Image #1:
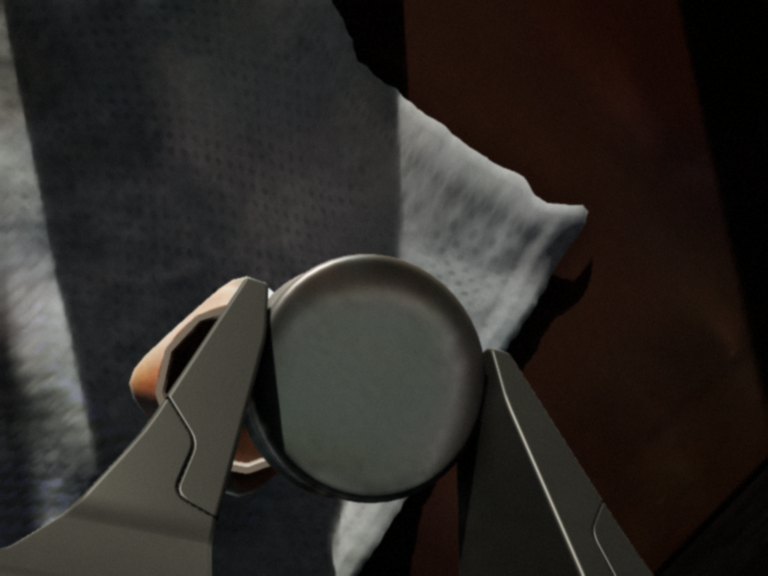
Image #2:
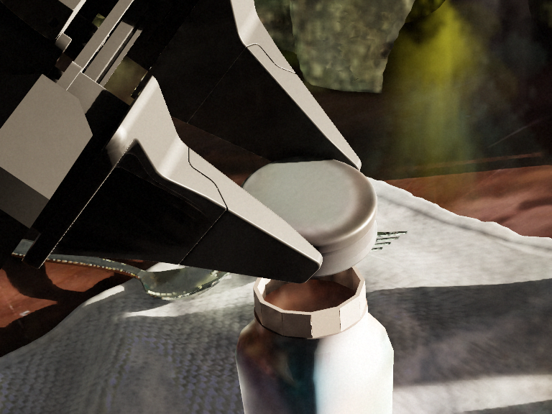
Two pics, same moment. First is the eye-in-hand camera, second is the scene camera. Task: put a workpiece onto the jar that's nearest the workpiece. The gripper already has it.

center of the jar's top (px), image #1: (243, 386)
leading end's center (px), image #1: (352, 379)
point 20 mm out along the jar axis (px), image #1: (244, 388)
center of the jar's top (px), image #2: (308, 283)
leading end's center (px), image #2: (306, 230)
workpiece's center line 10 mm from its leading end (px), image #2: (306, 205)
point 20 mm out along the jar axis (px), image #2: (305, 230)
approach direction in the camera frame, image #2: [0.07, 0.87, 0.48]
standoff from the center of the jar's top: 30.7 mm
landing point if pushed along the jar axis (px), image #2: (312, 316)
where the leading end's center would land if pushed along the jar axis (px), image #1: (333, 378)
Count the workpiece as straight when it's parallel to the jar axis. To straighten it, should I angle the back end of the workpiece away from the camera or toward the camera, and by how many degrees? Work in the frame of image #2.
Away from the camera, 11 degrees
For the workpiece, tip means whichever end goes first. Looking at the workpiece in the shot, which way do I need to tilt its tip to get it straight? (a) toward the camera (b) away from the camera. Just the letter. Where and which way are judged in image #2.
a
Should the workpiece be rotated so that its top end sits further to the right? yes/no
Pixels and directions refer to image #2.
no
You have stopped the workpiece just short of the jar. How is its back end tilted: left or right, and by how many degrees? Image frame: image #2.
Right, 3°
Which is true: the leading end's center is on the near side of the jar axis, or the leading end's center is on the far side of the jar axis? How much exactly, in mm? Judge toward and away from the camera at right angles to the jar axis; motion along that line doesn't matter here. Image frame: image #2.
19.1 mm to the near side
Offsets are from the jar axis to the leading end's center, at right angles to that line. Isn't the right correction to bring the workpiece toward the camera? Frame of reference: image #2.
No
